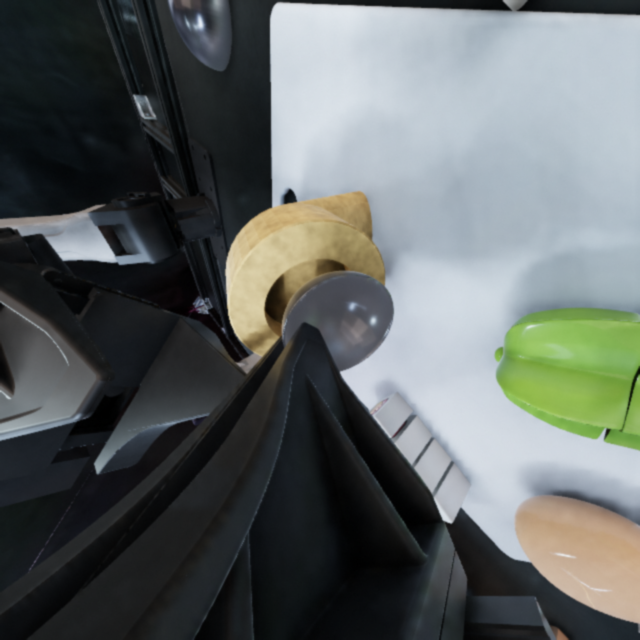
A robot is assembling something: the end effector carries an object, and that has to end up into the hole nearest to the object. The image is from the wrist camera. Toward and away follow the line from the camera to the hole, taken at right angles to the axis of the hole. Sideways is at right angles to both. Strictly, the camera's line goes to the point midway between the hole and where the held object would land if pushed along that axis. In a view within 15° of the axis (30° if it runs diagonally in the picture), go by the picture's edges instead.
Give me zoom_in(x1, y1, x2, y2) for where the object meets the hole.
zoom_in(230, 210, 400, 380)
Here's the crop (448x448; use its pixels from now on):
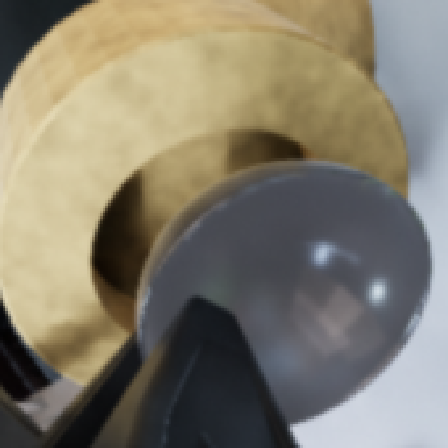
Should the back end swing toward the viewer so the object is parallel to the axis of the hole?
No
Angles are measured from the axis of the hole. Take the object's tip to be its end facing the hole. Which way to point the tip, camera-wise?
Toward the camera.
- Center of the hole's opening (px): [224, 252]
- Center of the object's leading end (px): [244, 244]
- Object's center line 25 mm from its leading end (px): [291, 313]
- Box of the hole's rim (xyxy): [90, 128, 342, 349]
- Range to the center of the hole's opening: 11.7 cm
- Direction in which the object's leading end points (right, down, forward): [-0.31, -0.53, 0.79]
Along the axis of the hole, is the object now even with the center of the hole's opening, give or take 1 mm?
Yes
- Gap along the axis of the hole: 0.7 mm
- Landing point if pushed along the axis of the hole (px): [243, 242]
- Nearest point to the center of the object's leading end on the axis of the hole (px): [225, 254]
